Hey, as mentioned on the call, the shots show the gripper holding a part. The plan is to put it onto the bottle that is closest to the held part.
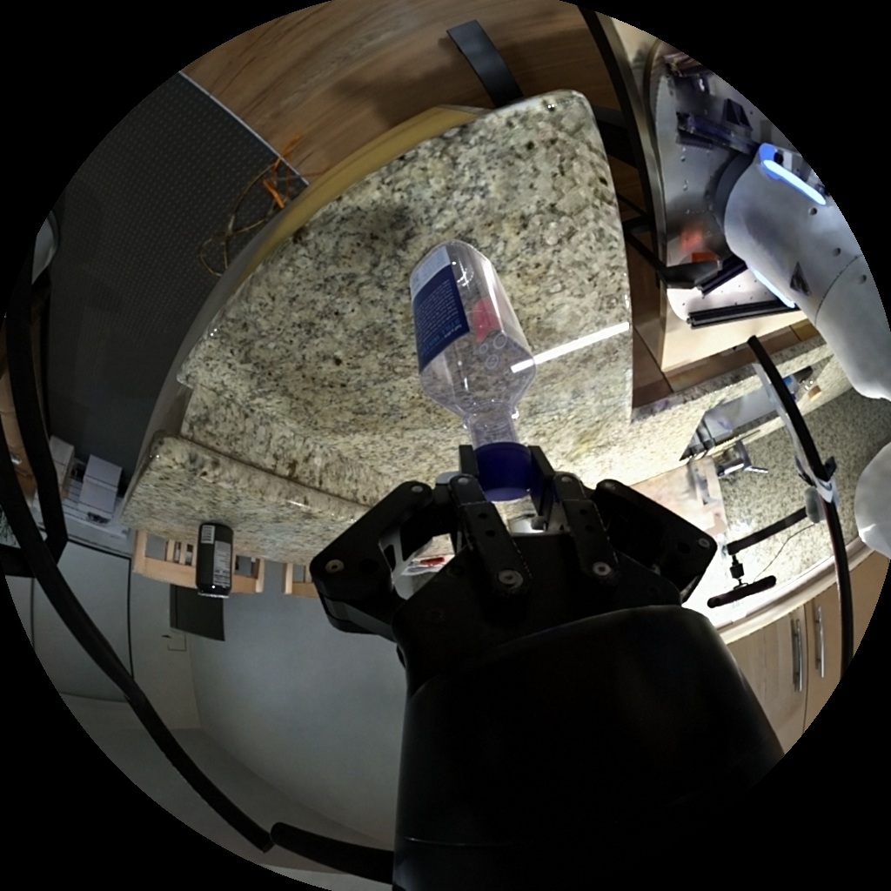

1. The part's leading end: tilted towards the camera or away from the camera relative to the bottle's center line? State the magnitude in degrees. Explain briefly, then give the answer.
Leading end at (500, 454)
20 mm back along its center line: (503, 491)
If it were straight, that would be at (508, 490)
The difference has a component of 0.2 px away from the camera
At about 0.6 px/mm, that's 0.2 / 0.6 = 0.3 mm
Its tail end leans asin(0.3 / 20) = 1° that way, so its leading end points towards the camera
=> 1° towards
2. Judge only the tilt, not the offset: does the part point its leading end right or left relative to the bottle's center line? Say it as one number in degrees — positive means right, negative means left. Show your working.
Leading end at (500, 454)
20 mm back along its center line: (503, 491)
If it were straight, that would be at (508, 490)
The difference has a component of 5.4 px left
At about 2.01 px/mm, that's 5.4 / 2.01 = 2.7 mm
Its tail end leans asin(2.7 / 20) = 8° that way, so its leading end points right
=> 8
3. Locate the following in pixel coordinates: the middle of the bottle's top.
(498, 452)
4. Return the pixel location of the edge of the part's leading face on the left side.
(470, 457)
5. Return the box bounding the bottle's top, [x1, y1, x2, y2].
[474, 440, 521, 462]
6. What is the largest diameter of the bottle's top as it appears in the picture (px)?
47
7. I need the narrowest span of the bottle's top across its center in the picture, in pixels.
20
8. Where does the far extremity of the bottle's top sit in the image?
(500, 461)
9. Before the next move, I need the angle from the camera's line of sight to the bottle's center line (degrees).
65
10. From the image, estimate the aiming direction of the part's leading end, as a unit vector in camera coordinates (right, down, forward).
[0.00, -0.91, 0.42]
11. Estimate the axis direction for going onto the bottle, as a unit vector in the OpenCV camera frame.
[-0.13, -0.88, 0.46]
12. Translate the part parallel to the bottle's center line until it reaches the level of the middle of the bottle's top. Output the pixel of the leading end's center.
(499, 449)
